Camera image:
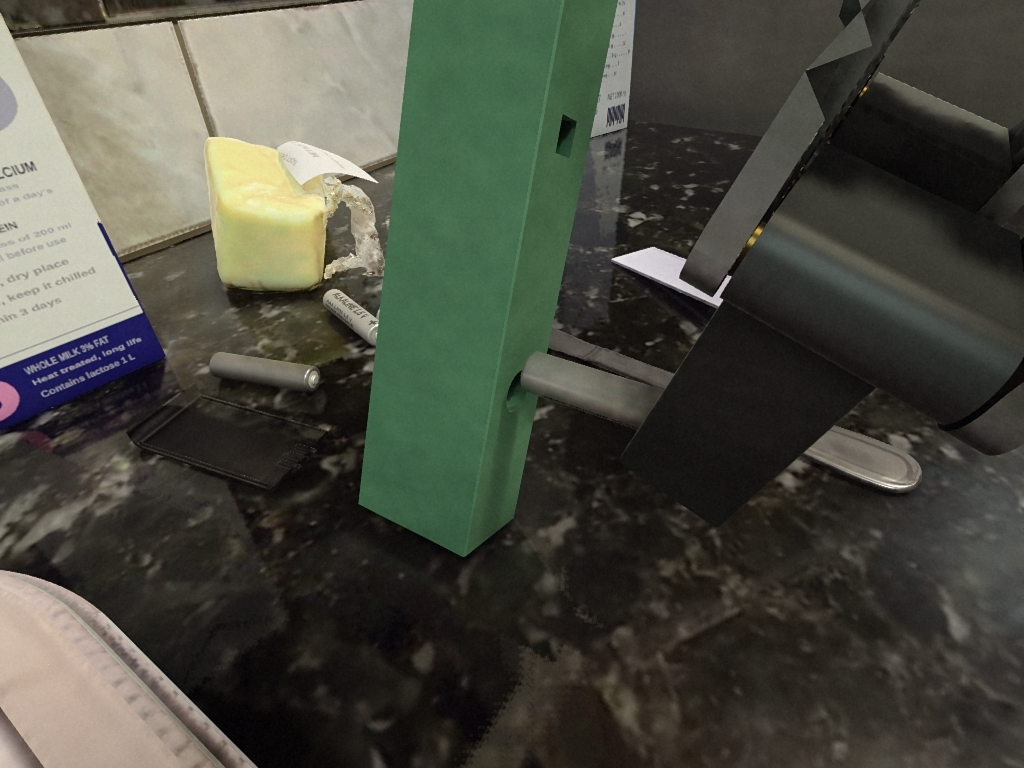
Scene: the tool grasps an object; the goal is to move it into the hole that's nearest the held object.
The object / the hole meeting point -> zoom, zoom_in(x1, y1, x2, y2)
zoom_in(470, 230, 710, 470)
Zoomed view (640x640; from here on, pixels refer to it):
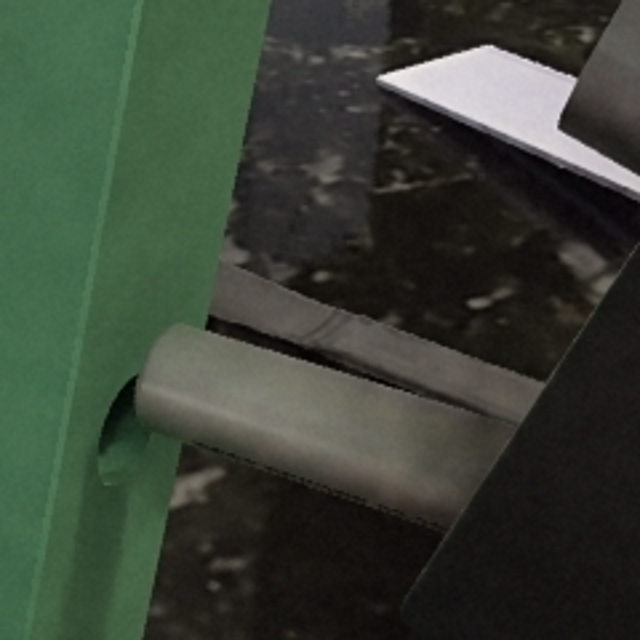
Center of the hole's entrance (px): (127, 429)
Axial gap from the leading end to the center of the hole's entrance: 3.2 mm
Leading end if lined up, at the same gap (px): (157, 440)
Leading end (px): (157, 374)

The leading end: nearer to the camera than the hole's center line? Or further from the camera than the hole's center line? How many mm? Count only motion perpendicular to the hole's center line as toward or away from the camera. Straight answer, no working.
Nearer, 4.8 mm

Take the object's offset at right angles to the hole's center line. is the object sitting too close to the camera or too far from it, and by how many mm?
too close to the camera, 4.8 mm
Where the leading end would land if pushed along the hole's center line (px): (127, 365)
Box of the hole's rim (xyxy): [97, 373, 156, 485]
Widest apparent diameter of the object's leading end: 112 px
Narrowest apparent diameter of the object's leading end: 45 px
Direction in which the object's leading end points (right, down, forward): [-0.86, -0.29, 0.42]
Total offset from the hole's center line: 7.5 mm
